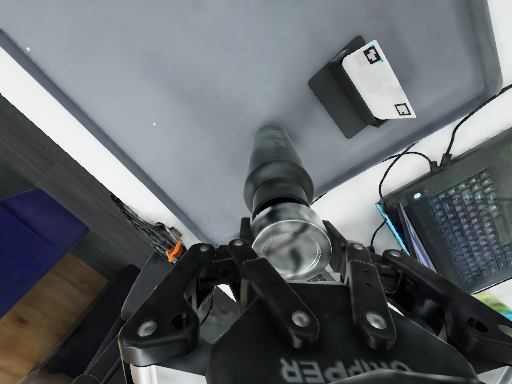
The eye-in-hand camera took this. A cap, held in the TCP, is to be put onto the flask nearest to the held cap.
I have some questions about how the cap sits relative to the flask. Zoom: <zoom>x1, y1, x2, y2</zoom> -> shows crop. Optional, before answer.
<zoom>200, 150, 330, 280</zoom>
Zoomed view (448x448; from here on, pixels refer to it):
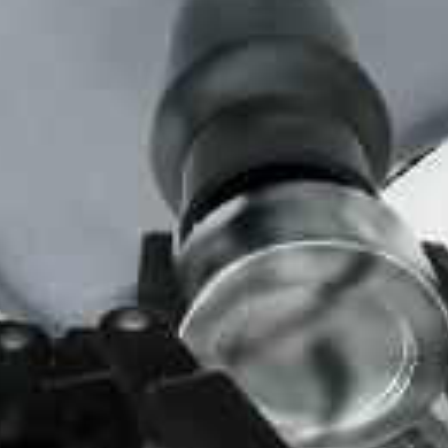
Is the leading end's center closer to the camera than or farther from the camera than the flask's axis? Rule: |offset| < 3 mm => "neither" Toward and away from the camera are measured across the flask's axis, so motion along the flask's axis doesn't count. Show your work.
Leading end at (296, 291), flask at (283, 242)
Gap along the axis ≈ 12.6 mm
Pushed straight on, it lands at (290, 257)
Its miss has a component of 15.8 px farther from the camera
Scale that way ≈ 3.47 px/mm
Offset = 15.8 / 3.47 = 4.6 mm
Final answer: Farther
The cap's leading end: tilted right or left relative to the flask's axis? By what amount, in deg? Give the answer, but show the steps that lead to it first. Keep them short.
Leading end at (296, 291)
20 mm back along its center line: (311, 355)
If it were straight, that would be at (306, 355)
The difference has a component of 4.5 px right
At about 5.09 px/mm, that's 4.5 / 5.09 = 0.9 mm
Its back end leans asin(0.9 / 20) = 3° that way, so its leading end points left
Final answer: 3° left
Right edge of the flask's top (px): (390, 227)
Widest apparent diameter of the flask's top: 210 px
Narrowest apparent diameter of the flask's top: 173 px
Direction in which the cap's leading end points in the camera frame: [-0.02, -0.45, 0.89]
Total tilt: 3°
